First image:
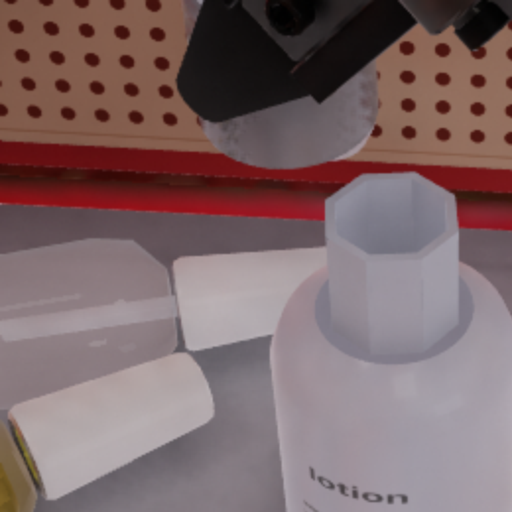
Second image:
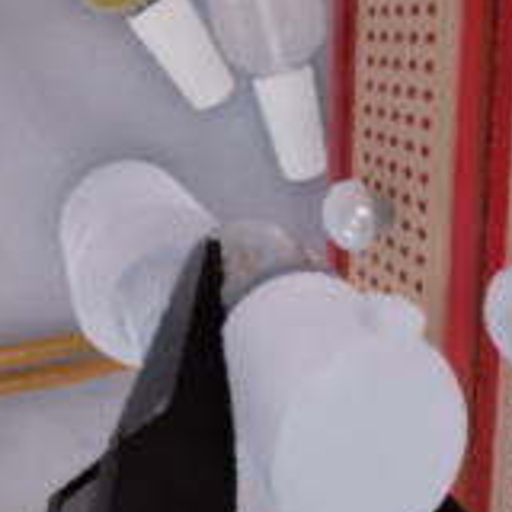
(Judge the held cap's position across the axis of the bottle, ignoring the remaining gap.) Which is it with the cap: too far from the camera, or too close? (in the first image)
Too far from the camera, 7.3 mm.
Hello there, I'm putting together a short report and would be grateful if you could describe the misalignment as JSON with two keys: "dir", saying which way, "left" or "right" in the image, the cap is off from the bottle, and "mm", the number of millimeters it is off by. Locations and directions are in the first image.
{"dir": "left", "mm": 13.4}
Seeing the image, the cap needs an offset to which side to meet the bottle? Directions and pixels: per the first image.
The right
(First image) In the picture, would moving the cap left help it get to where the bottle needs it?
No
